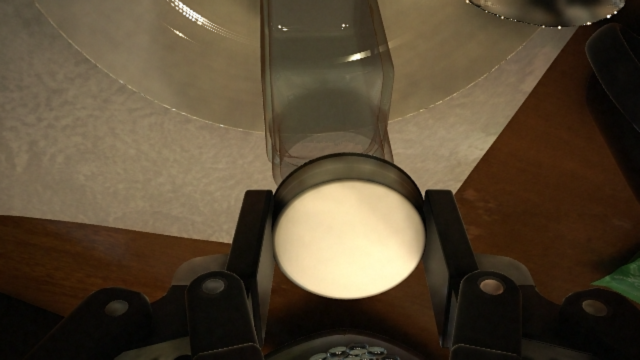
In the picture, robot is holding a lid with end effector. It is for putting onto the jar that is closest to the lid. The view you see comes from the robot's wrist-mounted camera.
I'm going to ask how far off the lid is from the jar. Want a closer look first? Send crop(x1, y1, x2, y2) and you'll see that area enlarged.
crop(250, 0, 540, 290)
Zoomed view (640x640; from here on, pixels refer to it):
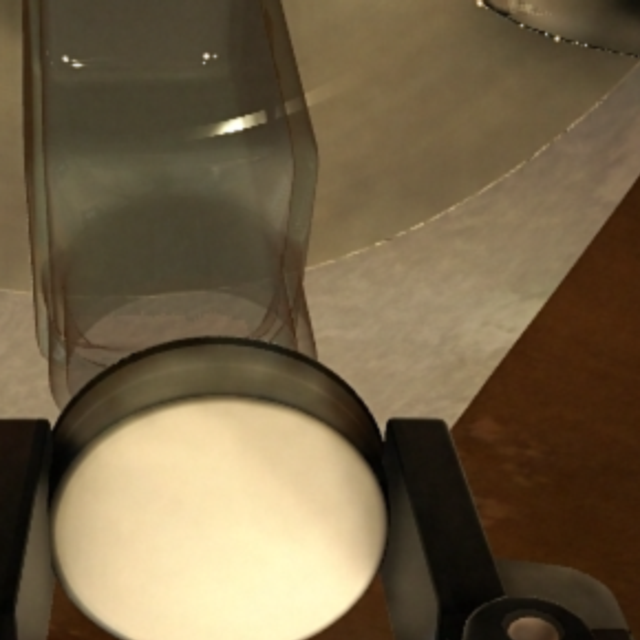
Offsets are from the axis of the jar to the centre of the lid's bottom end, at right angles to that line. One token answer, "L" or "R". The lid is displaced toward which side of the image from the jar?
R
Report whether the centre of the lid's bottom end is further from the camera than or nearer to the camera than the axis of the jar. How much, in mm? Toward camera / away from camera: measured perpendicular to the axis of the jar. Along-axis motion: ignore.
nearer, 2 mm
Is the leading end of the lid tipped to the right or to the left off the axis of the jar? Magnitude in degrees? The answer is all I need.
right, 2°
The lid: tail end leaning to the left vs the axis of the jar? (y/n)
yes
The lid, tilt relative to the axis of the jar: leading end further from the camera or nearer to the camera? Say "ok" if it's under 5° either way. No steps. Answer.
further
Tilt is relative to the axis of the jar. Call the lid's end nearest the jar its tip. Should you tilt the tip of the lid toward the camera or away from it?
toward
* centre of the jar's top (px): [183, 374]
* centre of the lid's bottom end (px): [213, 481]
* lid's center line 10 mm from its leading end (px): [216, 531]
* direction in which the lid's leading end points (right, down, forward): [0.00, -0.55, 0.84]
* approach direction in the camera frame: [-0.07, -0.75, 0.66]
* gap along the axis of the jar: 21 mm
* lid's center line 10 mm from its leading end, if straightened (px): [221, 545]
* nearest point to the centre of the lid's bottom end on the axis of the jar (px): [196, 493]
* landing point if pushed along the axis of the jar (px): [199, 362]
